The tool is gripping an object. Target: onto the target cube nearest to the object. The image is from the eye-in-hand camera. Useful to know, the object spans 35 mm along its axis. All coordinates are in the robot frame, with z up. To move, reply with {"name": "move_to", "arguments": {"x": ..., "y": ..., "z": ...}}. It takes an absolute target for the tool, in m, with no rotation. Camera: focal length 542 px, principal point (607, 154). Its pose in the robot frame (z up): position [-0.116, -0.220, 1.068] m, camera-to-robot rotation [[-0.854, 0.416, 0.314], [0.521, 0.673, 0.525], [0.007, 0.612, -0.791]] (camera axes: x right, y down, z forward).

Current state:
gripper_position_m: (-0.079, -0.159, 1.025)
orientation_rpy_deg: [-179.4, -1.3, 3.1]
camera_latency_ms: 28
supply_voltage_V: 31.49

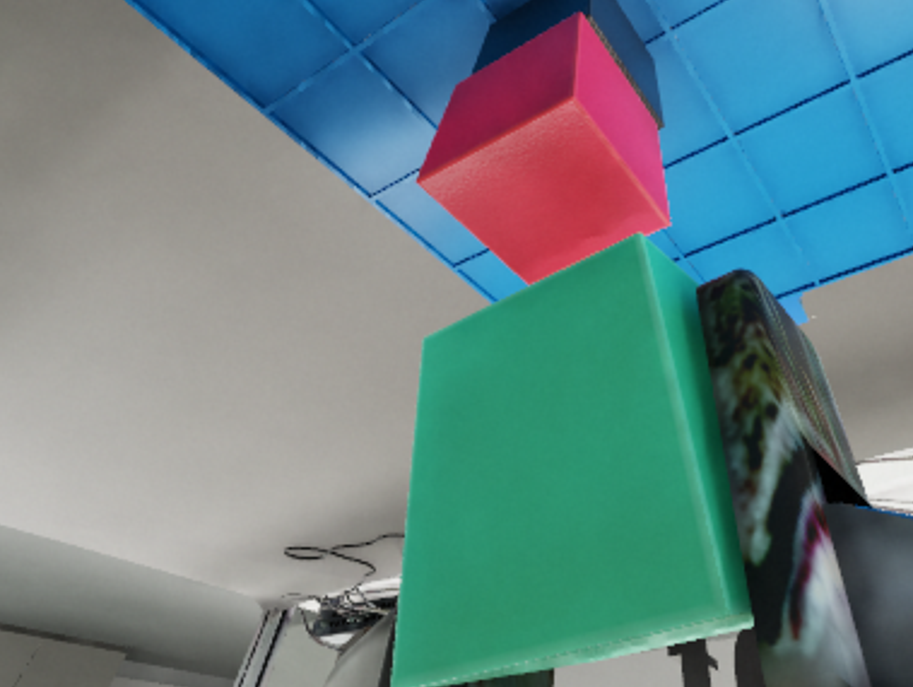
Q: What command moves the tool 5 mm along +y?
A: {"name": "move_to", "arguments": {"x": -0.079, "y": -0.154, "z": 1.025}}
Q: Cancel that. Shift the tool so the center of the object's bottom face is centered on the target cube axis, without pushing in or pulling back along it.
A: {"name": "move_to", "arguments": {"x": -0.070, "y": -0.163, "z": 1.025}}
